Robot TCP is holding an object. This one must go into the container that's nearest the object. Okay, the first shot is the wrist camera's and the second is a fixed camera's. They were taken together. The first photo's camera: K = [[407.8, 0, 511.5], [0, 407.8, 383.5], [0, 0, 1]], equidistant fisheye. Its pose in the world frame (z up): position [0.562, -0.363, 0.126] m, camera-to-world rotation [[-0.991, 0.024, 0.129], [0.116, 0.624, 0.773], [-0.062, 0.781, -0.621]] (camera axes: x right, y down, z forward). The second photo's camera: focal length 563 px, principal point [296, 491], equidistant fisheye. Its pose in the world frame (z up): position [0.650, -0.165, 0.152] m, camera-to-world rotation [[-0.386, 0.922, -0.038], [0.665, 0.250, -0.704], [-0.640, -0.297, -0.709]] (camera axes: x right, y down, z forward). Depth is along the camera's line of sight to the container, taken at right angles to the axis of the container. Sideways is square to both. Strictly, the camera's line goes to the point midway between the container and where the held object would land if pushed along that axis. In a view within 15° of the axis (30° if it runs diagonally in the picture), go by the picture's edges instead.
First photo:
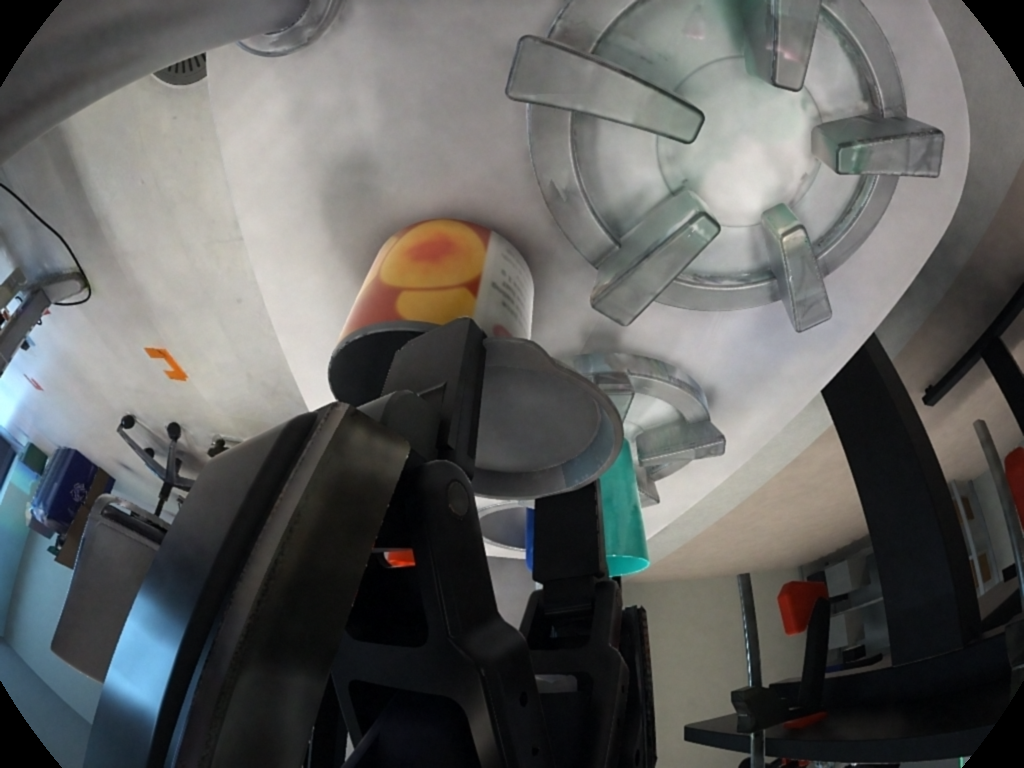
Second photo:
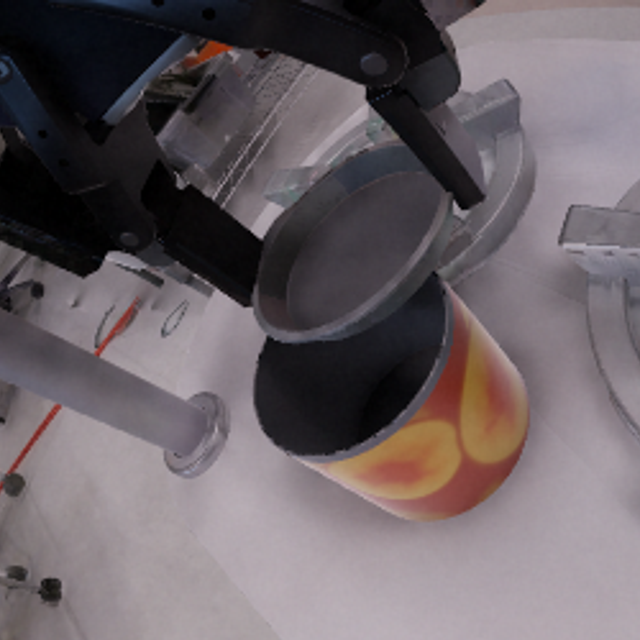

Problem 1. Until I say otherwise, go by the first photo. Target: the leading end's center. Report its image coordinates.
[504, 419]
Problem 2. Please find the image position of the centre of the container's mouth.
[423, 401]
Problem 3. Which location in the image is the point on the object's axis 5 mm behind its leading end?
[503, 433]
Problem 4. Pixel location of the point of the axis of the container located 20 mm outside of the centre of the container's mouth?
[410, 458]
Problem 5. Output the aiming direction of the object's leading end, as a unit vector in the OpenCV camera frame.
[0.06, -0.73, 0.68]
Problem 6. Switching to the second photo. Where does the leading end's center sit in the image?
[363, 250]
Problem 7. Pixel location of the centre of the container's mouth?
[340, 345]
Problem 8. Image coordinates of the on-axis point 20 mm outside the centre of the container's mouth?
[290, 306]
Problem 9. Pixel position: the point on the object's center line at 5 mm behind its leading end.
[351, 239]
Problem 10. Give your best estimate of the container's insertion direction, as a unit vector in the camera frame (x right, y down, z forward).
[0.64, 0.30, 0.71]
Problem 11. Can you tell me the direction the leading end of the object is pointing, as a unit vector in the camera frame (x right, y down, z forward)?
[0.69, 0.32, 0.65]
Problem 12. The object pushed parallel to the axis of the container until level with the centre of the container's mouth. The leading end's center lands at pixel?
[376, 264]
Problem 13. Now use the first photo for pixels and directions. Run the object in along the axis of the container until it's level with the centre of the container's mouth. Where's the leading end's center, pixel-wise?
[506, 401]
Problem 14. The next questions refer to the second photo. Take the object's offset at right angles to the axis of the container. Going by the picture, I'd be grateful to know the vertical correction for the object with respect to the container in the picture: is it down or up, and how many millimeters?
Down, 22.7 mm
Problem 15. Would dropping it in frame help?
Yes
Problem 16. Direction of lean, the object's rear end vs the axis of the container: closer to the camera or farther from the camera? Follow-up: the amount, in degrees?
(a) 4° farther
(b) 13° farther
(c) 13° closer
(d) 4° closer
a
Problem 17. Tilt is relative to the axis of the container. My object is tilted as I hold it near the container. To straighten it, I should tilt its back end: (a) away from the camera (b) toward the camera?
b
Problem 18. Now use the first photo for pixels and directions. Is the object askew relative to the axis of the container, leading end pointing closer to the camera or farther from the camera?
farther
